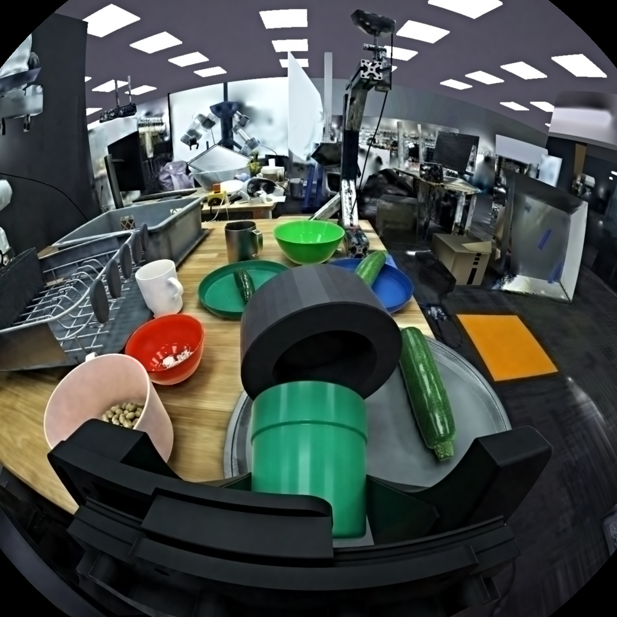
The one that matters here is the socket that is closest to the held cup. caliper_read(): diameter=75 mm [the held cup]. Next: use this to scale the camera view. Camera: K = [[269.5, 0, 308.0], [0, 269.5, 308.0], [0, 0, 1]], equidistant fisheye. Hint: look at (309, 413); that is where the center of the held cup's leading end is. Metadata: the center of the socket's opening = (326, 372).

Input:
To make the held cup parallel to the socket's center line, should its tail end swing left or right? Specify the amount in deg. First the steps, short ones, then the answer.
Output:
Leading end at (309, 413)
50 mm back along its center line: (308, 486)
If it were straight, that would be at (327, 483)
The difference has a component of 18.4 px left
At about 1.78 px/mm, that's 18.4 / 1.78 = 10.3 mm
Its tail end leans asin(10.3 / 50) = 12° that way, so its leading end points right
=> Right, 12 degrees
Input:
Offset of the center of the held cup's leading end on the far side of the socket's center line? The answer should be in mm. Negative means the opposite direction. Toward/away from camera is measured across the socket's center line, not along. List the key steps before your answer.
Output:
Leading end at (309, 413), socket at (326, 372)
Gap along the axis ≈ 24.6 mm
Pushed straight in, it lands at (302, 385)
Its miss has a component of 6.3 px farther from the camera
Scale that way ≈ 0.87 px/mm
Offset = 6.3 / 0.87 = 7.2 mm
=> 7.2
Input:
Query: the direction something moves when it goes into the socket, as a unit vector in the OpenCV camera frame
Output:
[-0.20, -0.57, 0.80]
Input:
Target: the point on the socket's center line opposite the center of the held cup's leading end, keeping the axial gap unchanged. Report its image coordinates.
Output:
(335, 400)
